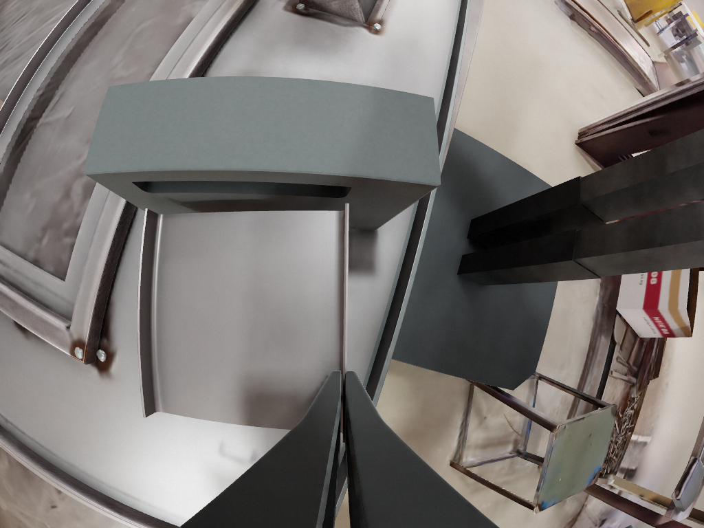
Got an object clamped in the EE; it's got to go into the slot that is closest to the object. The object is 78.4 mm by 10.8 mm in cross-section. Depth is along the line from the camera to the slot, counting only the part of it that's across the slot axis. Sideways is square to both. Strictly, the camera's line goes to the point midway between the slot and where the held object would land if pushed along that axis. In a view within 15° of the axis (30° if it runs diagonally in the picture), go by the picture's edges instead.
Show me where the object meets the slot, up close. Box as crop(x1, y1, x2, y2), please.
crop(60, 150, 420, 510)
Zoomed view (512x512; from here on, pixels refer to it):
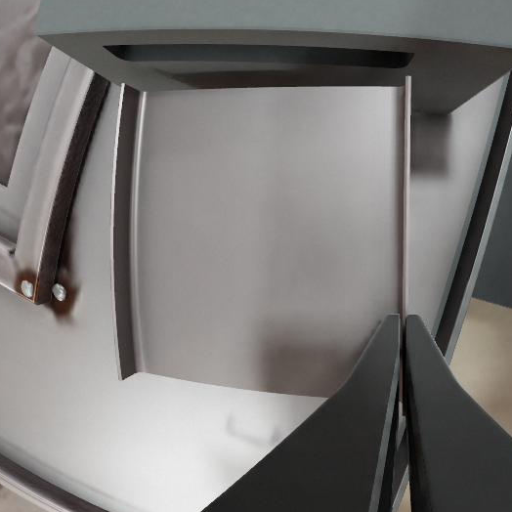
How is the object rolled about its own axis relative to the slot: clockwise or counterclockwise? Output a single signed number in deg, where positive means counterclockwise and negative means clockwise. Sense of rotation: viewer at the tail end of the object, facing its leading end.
10
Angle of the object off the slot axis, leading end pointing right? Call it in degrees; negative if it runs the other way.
0
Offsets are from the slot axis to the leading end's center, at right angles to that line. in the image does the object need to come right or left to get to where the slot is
left
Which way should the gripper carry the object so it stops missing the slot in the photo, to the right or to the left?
It should carry it to the left.
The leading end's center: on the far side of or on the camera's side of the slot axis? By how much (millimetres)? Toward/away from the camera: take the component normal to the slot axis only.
0 mm
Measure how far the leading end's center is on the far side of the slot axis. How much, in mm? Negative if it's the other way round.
0
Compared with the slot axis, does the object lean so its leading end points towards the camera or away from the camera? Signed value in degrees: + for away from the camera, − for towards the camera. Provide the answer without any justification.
1
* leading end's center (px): x=256, y=83
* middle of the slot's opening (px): x=253, y=53
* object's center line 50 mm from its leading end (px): x=248, y=282
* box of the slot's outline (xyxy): [101, 45, 415, 69]
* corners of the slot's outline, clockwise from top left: x=101, y=45, x=415, y=53, x=405, y=69, x=122, y=61
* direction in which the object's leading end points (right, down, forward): [0.01, -0.99, 0.11]
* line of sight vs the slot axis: 72°
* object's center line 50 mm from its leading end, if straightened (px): x=249, y=282
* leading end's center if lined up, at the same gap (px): x=250, y=82
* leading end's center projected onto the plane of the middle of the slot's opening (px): x=259, y=54
